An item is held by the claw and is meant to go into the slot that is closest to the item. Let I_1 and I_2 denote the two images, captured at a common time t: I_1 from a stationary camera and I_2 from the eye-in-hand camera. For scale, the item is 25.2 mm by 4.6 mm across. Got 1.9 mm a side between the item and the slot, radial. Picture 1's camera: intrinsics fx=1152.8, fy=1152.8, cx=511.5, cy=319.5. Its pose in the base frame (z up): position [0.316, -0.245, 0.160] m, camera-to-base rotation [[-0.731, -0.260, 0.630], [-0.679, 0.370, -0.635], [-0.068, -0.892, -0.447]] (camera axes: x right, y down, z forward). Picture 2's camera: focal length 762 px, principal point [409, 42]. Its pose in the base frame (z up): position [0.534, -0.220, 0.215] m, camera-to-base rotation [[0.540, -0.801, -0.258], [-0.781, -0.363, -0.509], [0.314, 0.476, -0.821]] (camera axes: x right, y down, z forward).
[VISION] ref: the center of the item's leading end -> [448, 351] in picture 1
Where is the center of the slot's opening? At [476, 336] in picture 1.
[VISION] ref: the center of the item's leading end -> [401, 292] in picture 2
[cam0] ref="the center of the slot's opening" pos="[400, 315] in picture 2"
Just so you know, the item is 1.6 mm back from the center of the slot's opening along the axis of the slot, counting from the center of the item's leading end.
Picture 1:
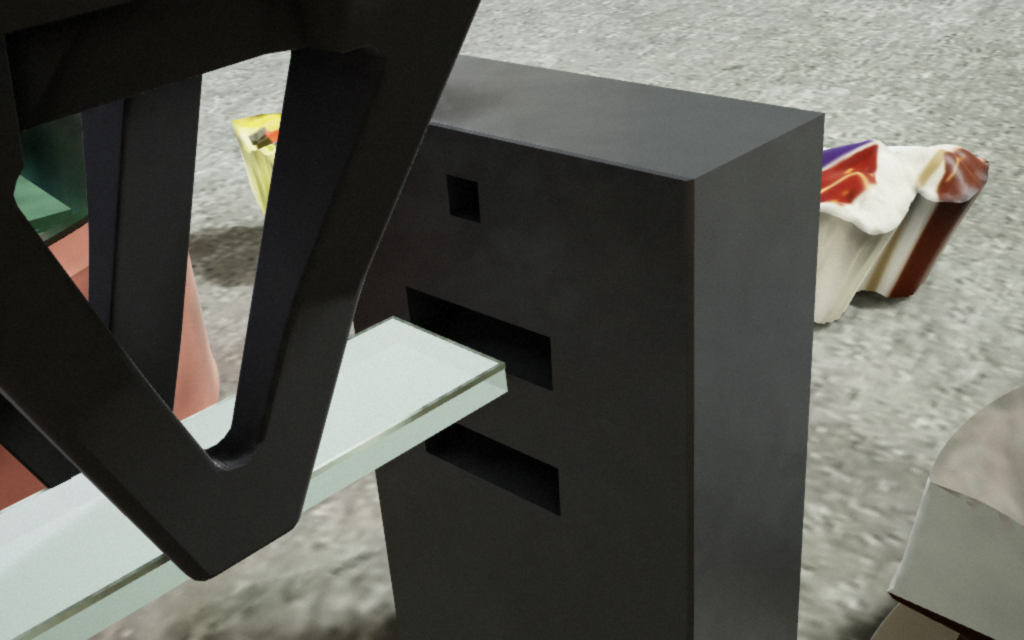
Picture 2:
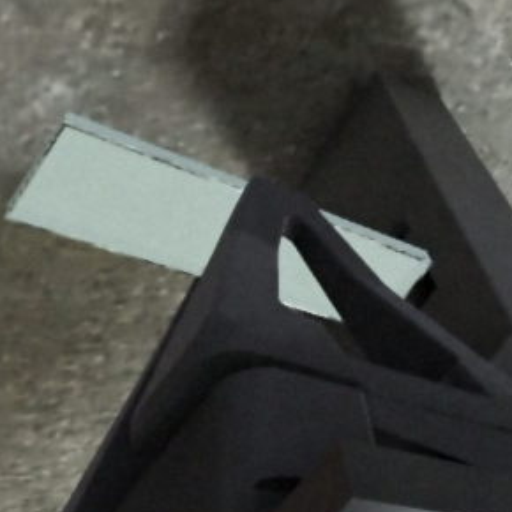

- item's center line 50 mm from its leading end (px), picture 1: [142, 516]
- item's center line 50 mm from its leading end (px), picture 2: [235, 234]
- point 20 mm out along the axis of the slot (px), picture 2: [337, 300]
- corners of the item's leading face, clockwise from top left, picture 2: [426, 251], [432, 263], [376, 332], [372, 319]
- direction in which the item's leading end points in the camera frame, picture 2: [0.76, 0.43, 0.49]
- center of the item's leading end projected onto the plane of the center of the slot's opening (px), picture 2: [406, 293]
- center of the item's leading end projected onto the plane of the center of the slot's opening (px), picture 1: [456, 347]
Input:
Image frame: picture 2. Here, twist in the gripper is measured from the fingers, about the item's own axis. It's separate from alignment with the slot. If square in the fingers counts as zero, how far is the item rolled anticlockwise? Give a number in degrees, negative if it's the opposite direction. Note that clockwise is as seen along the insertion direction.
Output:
+2.2
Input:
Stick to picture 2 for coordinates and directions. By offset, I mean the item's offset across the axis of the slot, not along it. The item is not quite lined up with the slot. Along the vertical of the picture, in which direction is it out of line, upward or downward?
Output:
Upward
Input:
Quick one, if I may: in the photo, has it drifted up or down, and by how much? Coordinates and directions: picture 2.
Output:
Up, 6 mm
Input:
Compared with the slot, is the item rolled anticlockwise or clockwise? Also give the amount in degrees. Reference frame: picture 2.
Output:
anticlockwise, 1.1°
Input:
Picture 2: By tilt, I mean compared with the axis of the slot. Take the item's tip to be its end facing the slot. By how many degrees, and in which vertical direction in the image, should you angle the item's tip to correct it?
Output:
4.0° up
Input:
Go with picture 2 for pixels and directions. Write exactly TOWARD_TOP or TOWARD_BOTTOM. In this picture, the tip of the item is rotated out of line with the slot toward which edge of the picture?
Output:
TOWARD_BOTTOM
